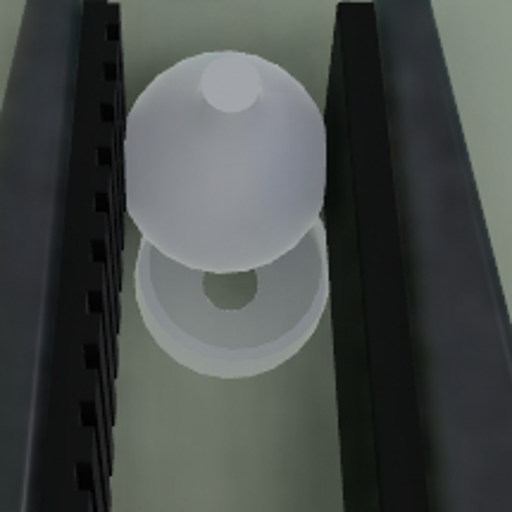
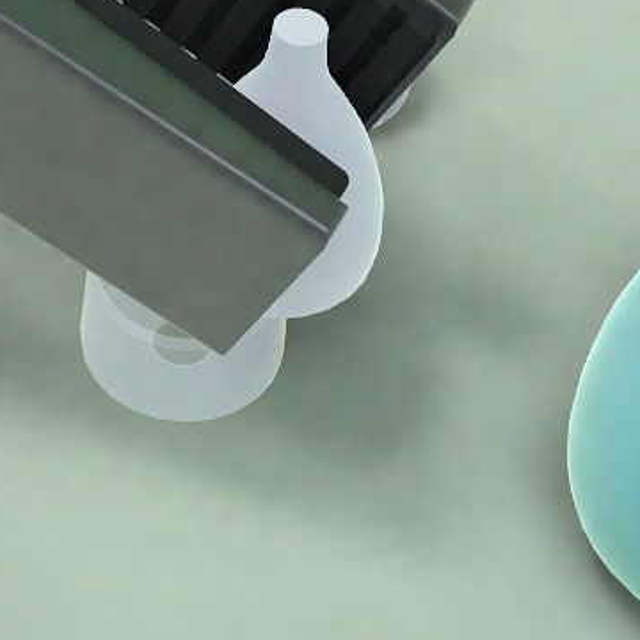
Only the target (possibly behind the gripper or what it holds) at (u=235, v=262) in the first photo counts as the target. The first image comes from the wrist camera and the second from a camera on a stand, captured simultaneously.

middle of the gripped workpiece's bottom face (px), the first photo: (223, 172)
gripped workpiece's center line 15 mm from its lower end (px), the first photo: (228, 125)
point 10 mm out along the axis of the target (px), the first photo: (240, 240)
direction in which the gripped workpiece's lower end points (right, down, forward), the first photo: [-0.02, 0.32, 0.95]
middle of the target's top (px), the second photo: (188, 269)
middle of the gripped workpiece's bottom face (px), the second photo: (270, 238)
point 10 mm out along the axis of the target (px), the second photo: (195, 198)
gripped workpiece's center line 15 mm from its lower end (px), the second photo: (287, 122)
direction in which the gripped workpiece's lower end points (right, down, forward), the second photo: [-0.08, 0.60, 0.79]
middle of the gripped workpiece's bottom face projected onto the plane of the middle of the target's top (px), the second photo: (264, 287)
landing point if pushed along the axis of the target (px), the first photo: (220, 190)

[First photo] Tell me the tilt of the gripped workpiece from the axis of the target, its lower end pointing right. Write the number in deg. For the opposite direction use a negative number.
+1

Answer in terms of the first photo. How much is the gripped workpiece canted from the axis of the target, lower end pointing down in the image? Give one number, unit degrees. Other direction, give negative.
0

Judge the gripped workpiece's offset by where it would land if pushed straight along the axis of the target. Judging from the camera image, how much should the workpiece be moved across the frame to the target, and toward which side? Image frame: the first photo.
1 mm toward the right

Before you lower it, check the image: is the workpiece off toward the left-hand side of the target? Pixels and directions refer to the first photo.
Yes

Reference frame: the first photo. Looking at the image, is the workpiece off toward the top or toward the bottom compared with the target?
It's off toward the top of the image.

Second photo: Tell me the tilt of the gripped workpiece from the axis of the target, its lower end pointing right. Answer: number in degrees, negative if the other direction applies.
0
